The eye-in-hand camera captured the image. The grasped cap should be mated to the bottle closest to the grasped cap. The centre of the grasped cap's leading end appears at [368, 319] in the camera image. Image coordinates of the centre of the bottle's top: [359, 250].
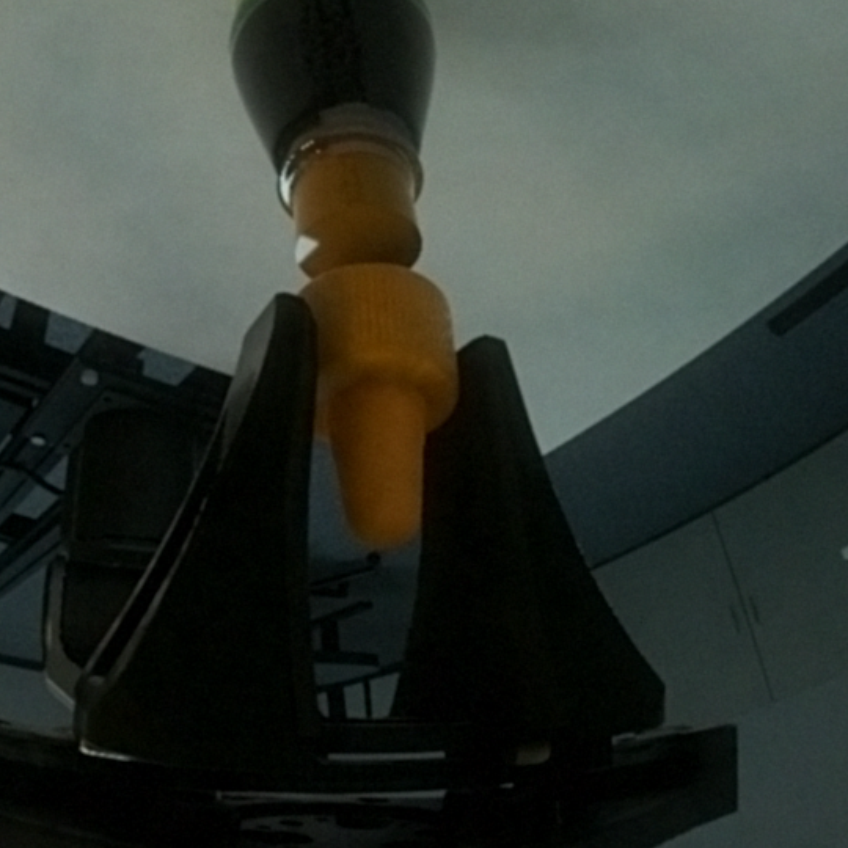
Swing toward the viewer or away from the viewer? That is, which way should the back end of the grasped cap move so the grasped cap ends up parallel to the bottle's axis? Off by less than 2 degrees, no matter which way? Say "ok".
Away
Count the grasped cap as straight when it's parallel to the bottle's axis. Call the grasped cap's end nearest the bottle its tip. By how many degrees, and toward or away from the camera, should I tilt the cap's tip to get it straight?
4 degrees, toward the camera.
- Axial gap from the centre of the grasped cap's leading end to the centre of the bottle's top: 14 mm
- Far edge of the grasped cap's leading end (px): [374, 368]
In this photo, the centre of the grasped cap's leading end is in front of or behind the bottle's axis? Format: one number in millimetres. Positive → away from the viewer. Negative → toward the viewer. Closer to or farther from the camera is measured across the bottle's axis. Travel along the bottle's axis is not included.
5
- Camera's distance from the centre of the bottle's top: 14.9 cm
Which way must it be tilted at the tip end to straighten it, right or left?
left
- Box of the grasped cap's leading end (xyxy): [285, 261, 450, 368]
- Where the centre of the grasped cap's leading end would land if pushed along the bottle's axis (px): [360, 265]
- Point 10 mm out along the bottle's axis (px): [364, 290]
